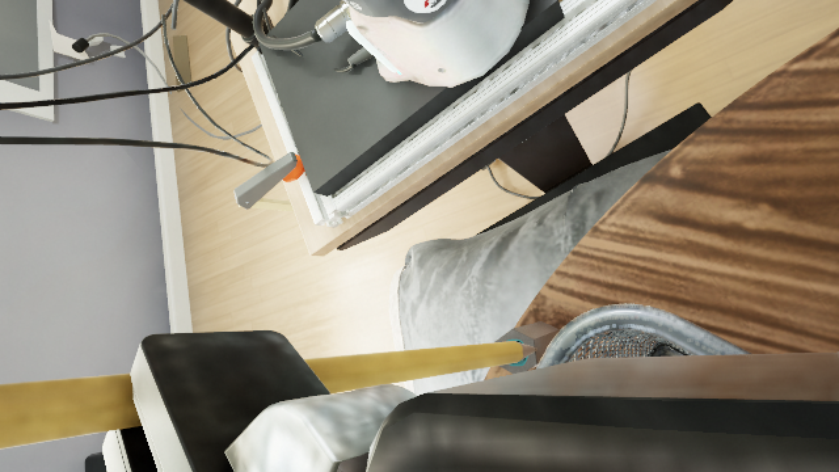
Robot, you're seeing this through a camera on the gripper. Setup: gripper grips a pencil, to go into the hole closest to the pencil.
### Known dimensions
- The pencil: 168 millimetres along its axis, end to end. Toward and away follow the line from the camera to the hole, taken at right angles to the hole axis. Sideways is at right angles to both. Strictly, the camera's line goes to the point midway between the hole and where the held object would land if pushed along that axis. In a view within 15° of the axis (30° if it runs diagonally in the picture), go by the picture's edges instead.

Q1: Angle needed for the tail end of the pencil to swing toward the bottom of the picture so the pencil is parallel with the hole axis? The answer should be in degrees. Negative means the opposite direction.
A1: 7
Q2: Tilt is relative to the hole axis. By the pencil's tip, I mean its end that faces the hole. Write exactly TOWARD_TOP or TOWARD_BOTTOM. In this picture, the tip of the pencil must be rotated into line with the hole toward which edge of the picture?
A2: TOWARD_TOP
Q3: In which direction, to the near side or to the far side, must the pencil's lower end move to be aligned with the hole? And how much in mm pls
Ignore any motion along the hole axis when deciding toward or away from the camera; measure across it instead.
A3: Far side, 8.3 mm
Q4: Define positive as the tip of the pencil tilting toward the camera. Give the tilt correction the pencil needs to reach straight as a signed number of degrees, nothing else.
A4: -7
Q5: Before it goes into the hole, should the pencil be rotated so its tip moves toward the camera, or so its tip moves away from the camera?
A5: It should be rotated so its tip moves away from the camera.
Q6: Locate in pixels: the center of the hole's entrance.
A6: (515, 352)
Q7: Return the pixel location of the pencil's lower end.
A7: (535, 349)
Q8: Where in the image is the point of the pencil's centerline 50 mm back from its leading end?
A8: (458, 358)
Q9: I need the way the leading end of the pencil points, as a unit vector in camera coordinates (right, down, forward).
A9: [0.64, 0.15, 0.76]
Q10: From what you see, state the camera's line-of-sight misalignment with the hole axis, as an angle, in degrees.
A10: 19 degrees
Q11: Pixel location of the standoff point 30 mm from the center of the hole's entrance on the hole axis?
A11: (486, 364)
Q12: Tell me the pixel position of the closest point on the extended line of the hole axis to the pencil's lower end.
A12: (514, 353)
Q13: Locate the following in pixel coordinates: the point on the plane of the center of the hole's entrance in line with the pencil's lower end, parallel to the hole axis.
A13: (536, 348)
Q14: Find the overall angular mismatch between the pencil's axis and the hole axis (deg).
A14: 10 degrees
